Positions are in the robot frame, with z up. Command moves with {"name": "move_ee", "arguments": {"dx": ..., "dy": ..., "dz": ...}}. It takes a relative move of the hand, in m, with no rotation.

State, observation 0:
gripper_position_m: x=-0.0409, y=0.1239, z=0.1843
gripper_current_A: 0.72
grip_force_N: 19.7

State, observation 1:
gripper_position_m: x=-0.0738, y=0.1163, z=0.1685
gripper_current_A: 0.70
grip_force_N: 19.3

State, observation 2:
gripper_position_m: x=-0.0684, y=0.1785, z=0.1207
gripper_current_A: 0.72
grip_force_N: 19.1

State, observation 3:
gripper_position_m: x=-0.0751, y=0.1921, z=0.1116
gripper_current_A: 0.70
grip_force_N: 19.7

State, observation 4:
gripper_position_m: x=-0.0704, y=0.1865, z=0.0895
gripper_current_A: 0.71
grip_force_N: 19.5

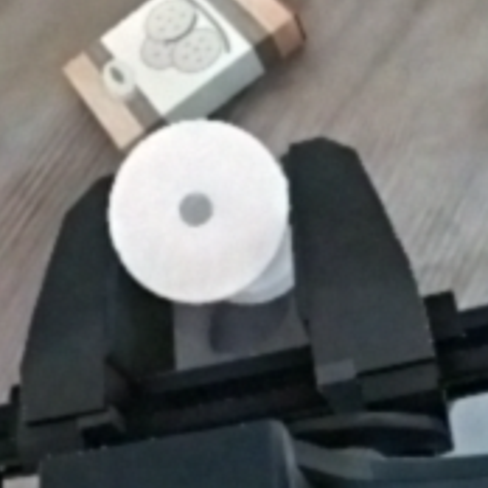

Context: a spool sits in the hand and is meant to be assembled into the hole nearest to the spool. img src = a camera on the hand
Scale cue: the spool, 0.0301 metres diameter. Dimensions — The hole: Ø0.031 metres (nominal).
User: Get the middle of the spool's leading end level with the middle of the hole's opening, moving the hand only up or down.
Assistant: {"name": "move_ee", "arguments": {"dx": 0.0000, "dy": 0.0000, "dz": -0.0100}}

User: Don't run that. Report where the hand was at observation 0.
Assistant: x=-0.0409, y=0.1239, z=0.1843

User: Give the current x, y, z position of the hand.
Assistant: x=-0.0704, y=0.1865, z=0.0895
